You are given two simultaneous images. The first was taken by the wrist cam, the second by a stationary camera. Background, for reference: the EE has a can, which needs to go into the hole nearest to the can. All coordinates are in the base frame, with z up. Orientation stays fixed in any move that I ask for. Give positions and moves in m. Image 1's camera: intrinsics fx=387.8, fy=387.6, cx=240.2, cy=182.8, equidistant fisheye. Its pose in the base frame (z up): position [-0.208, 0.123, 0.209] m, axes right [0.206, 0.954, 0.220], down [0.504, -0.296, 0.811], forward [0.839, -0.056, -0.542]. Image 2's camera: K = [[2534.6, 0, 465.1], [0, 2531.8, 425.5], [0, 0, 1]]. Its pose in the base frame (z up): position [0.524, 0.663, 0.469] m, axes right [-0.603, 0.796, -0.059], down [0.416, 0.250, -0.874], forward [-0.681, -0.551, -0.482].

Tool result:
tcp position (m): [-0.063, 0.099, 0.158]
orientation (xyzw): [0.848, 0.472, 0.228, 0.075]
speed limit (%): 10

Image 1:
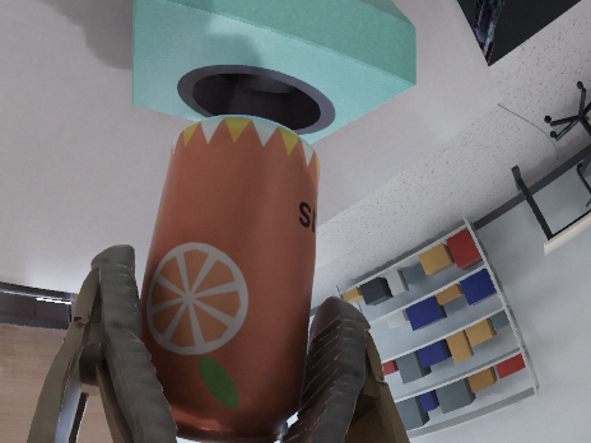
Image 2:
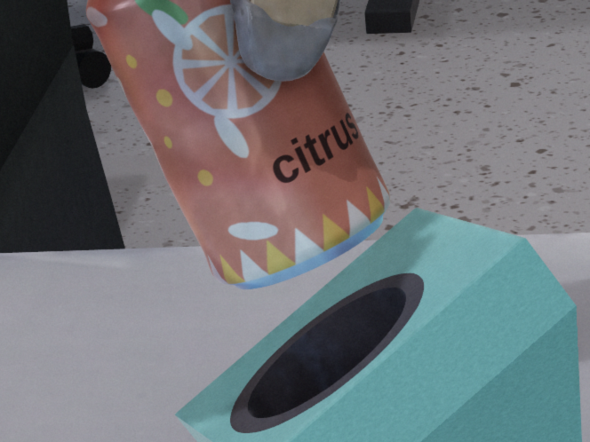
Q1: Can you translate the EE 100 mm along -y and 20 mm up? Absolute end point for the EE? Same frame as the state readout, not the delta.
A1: [-0.063, -0.001, 0.178]
